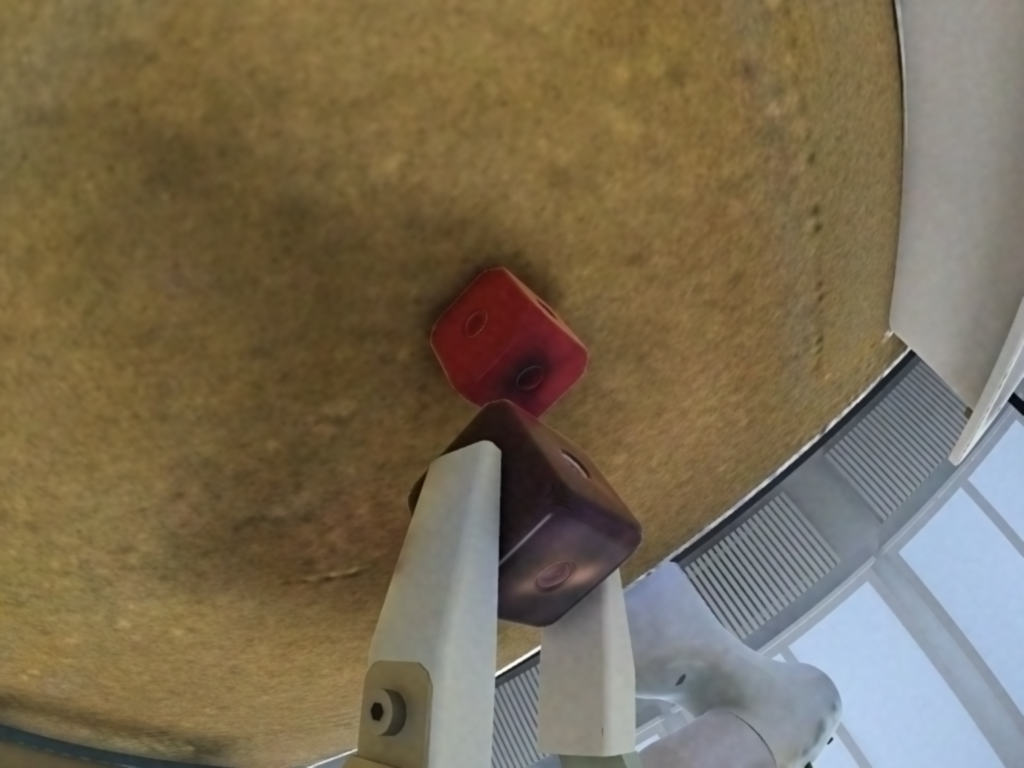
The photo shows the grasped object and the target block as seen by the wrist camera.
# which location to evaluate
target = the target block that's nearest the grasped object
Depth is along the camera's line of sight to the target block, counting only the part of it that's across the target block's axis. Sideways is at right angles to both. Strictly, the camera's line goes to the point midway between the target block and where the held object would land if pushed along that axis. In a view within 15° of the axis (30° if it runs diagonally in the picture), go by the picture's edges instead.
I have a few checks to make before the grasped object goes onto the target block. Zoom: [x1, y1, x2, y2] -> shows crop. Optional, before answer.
[260, 230, 660, 630]
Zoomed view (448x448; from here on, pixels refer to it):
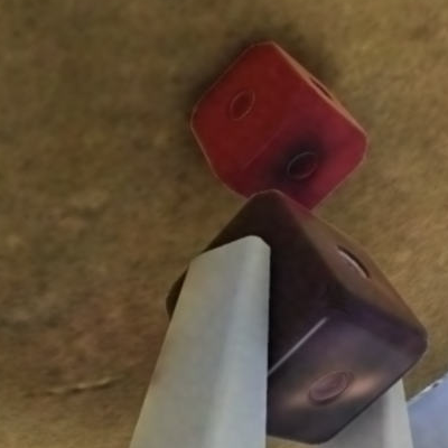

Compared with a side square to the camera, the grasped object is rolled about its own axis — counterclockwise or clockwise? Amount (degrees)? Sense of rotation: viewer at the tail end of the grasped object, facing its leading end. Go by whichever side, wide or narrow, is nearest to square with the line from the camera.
25.4° counterclockwise

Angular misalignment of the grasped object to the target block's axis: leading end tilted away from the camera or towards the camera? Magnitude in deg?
7.6° away

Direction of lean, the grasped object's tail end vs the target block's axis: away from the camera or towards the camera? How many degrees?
7.6° towards

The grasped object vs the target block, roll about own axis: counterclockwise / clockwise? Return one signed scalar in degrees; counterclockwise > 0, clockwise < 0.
0.6
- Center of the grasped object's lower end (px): (263, 268)
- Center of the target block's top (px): (304, 167)
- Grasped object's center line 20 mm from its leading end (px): (297, 330)
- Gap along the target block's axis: 24 mm
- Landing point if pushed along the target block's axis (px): (228, 200)
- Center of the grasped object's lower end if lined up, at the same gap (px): (347, 229)
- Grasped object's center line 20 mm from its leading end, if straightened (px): (300, 337)
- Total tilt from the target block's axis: 7.7°
